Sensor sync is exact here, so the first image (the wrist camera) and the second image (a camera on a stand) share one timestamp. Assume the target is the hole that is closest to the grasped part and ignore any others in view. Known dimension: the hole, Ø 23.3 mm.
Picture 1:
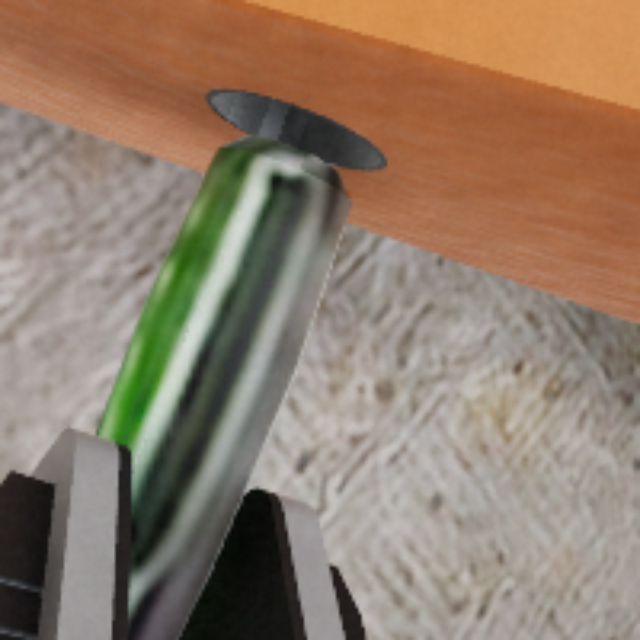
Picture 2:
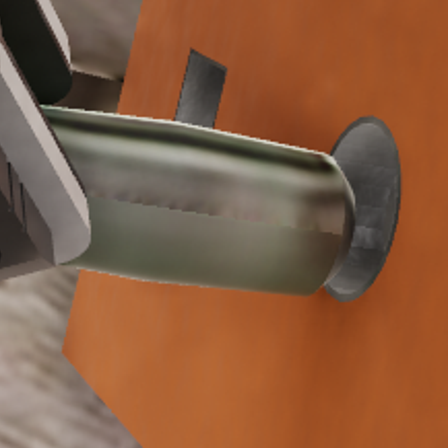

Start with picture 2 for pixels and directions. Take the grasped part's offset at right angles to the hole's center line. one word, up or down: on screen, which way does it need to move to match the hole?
up

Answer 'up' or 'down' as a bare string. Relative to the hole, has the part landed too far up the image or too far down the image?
down

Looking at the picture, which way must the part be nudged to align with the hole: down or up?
Up
